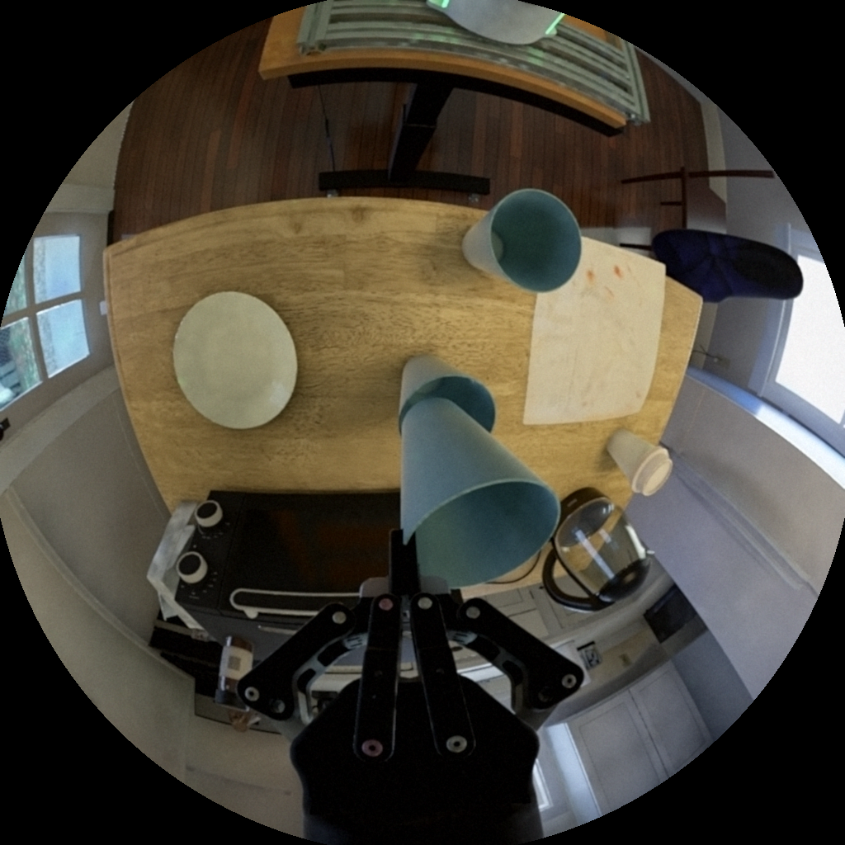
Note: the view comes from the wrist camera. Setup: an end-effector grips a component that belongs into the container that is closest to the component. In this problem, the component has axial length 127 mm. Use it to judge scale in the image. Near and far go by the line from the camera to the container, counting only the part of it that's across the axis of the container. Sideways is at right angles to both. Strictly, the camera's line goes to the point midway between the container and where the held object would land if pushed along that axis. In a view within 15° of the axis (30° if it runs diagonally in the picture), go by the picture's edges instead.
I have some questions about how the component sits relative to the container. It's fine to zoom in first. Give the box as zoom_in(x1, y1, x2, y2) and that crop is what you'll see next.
zoom_in(280, 300, 570, 590)
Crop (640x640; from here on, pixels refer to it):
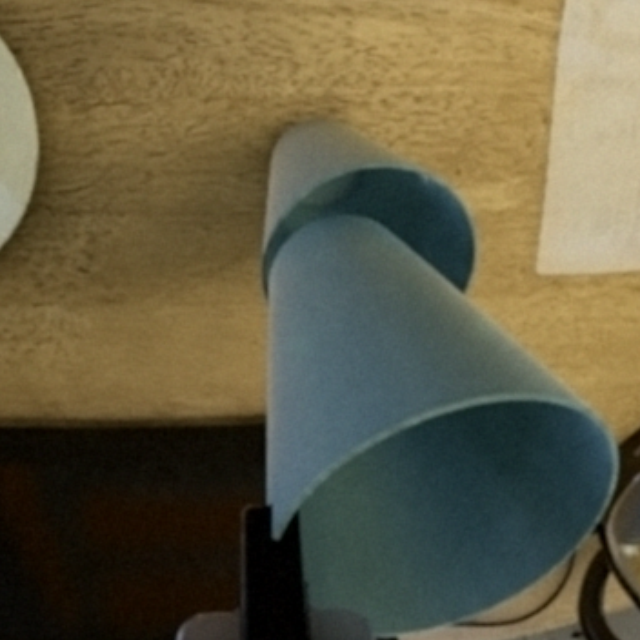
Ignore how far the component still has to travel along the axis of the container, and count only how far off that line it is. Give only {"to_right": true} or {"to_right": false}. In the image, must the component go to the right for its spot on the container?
{"to_right": true}
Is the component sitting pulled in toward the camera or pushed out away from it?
Pulled in toward the camera, 6 mm.
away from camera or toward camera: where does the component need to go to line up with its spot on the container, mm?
away from camera, 6 mm
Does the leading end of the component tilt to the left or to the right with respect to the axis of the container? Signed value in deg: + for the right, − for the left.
-1
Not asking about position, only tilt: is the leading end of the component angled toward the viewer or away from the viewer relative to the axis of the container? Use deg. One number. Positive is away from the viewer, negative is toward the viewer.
-1
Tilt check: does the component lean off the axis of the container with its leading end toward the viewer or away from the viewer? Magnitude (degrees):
1 deg toward
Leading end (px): [337, 276]
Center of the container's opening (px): [373, 269]
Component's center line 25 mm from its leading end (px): [352, 310]
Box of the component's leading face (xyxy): [269, 213, 402, 332]
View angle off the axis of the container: 32 deg
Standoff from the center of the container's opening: 3 mm
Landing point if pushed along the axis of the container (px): [335, 272]
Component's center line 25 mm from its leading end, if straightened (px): [351, 311]
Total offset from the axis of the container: 15 mm
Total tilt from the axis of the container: 1 deg
